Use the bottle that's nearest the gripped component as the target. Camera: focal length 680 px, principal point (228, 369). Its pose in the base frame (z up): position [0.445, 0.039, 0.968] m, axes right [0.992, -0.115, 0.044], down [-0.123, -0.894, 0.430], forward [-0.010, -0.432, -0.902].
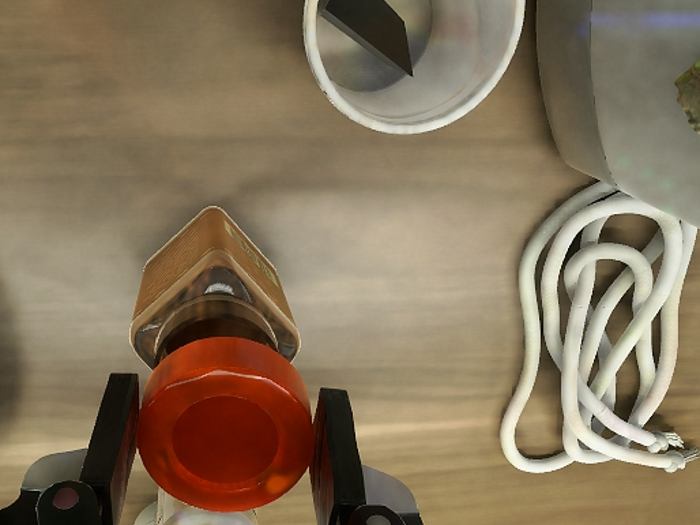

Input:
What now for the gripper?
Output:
Swing the gripped component's back end 3° right and 3° towards the camera, pivoting on its leading end. Move the gripped component 1.5 mm left and 1.7 mm towards the camera. Then push it straight on.

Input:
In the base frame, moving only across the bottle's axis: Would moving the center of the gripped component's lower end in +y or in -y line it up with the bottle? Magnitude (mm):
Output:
+y, 1.8 mm

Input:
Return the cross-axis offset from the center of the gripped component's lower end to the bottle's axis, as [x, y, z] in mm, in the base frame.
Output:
[-1.4, 1.8, 0.0]

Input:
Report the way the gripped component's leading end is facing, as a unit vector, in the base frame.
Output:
[0.06, 0.05, -1.00]

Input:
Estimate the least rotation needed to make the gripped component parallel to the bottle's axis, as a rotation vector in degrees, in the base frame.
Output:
[-3, 3, 0]

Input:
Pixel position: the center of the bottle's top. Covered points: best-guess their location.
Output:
(218, 373)

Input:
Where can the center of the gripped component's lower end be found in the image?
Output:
(226, 411)

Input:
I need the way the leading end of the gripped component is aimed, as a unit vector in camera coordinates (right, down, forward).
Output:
[0.01, -0.48, 0.87]

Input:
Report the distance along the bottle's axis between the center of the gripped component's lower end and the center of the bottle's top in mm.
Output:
19.6 mm

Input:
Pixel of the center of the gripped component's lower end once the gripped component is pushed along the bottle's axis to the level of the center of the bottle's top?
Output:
(223, 378)

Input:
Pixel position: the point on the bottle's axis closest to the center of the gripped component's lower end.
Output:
(220, 406)

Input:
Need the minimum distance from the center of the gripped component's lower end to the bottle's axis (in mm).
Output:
2.3 mm
